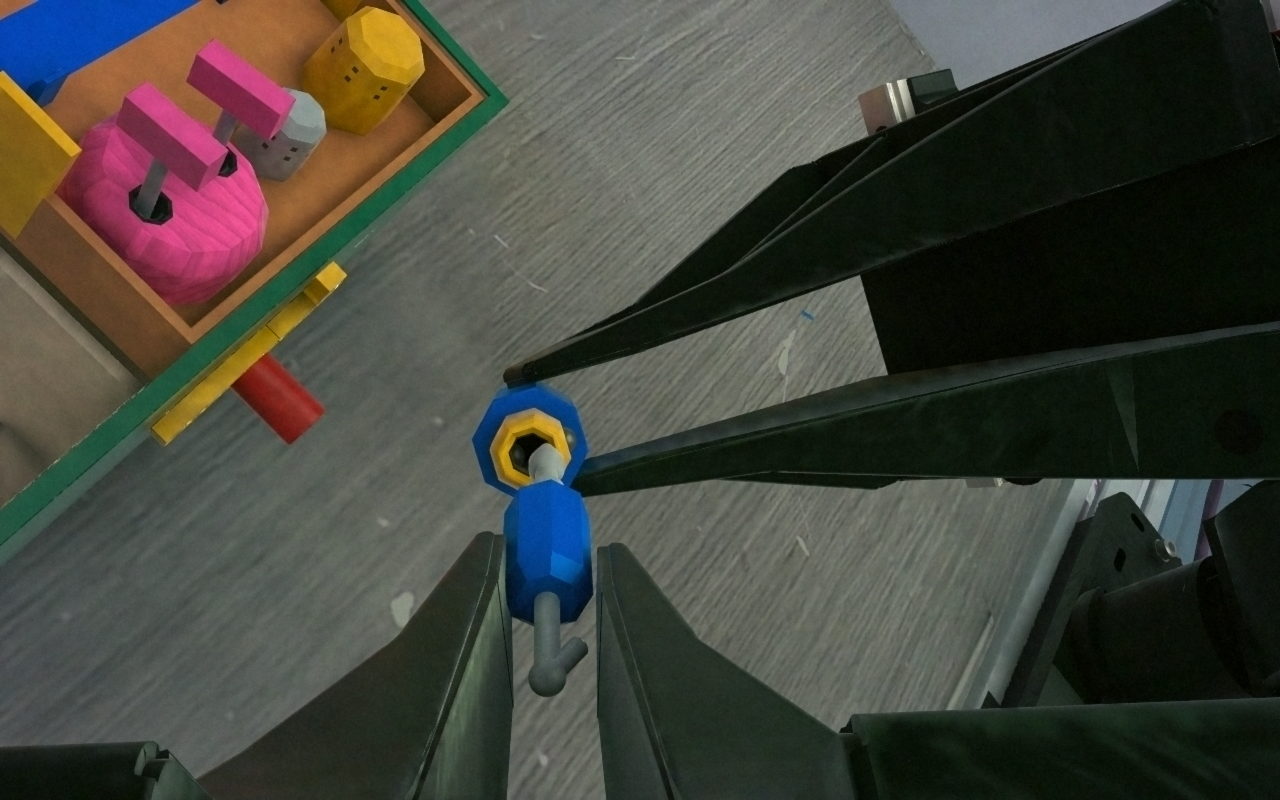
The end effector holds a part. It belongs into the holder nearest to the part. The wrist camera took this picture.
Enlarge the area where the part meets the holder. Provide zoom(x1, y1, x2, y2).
zoom(420, 330, 680, 590)
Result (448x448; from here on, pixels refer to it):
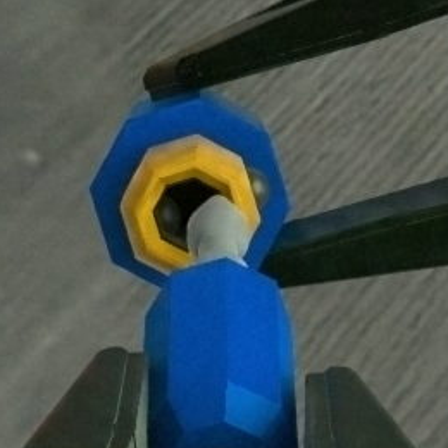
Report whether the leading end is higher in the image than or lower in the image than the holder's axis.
higher
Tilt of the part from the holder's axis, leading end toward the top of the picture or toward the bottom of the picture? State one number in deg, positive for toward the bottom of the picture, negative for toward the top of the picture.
-20
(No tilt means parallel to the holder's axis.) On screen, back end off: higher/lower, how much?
Lower, 20°
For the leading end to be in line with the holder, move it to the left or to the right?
left
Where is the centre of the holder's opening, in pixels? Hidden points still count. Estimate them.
(190, 215)
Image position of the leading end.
(218, 204)
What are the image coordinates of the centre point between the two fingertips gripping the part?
(212, 344)
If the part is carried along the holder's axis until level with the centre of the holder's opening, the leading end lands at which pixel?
(219, 172)
